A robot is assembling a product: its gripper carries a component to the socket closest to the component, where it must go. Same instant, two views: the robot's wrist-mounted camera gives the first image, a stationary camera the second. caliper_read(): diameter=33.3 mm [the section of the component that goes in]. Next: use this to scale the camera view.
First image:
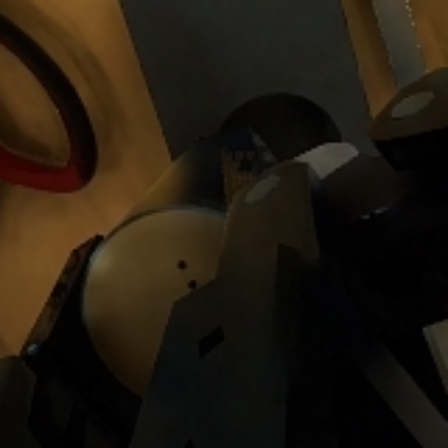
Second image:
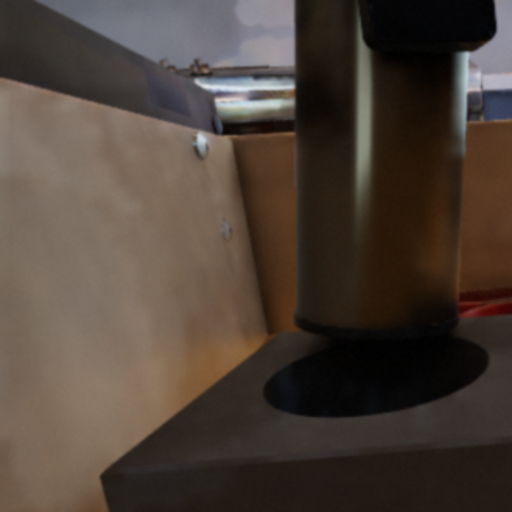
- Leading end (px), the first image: [225, 188]
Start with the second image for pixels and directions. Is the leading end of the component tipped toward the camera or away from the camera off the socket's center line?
Toward
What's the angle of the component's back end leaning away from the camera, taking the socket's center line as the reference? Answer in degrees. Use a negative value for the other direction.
+2
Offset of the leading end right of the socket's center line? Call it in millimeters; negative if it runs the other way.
+0.8
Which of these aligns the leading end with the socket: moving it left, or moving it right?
Left
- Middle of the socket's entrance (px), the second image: [380, 368]
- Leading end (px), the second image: [378, 320]
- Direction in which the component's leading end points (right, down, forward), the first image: [0.12, -0.09, 0.99]
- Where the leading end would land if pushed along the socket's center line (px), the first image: [225, 184]
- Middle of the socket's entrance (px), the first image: [278, 158]
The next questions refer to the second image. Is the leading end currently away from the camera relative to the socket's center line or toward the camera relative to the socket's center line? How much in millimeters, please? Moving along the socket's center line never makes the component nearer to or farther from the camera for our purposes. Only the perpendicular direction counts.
Away, 17.4 mm
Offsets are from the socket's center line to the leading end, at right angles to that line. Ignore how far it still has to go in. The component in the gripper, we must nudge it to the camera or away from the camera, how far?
To the camera, 17.4 mm.
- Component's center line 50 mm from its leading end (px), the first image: [209, 244]
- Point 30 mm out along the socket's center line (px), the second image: [358, 197]
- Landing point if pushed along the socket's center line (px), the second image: [381, 339]
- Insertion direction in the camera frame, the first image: [0.02, -0.19, 0.98]
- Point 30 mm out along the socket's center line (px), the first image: [293, 192]
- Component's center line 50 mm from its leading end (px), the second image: [383, 66]
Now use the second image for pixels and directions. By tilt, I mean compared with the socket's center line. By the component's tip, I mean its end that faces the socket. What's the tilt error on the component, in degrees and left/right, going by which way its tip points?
8° left
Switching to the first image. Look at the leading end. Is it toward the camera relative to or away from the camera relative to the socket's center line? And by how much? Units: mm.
Away, 3.8 mm
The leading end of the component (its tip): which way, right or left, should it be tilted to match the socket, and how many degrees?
Left, 4°
